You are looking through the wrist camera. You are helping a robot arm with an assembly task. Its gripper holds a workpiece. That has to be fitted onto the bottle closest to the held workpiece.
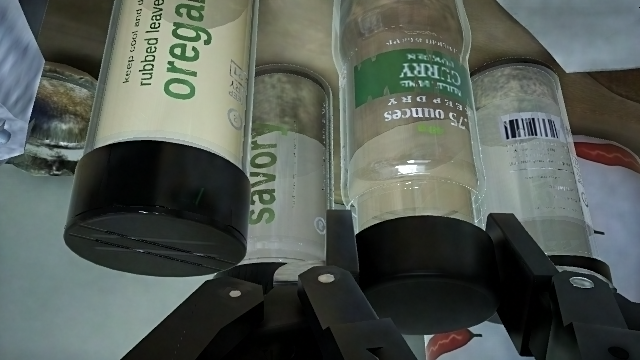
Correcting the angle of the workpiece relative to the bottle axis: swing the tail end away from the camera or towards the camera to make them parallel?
away

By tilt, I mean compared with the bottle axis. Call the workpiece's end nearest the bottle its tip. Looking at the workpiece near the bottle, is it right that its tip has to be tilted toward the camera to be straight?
Yes

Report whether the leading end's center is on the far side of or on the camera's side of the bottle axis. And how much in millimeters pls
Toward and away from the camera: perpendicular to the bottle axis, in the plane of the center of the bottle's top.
0.2 mm to the far side
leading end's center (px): (418, 252)
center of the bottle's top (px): (416, 237)
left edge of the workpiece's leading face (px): (345, 256)
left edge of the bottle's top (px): (350, 242)
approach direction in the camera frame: [0.00, -0.89, 0.46]
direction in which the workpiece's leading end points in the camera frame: [0.03, -0.82, 0.57]
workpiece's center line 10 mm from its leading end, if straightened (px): (421, 287)
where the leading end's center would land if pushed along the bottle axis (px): (417, 238)
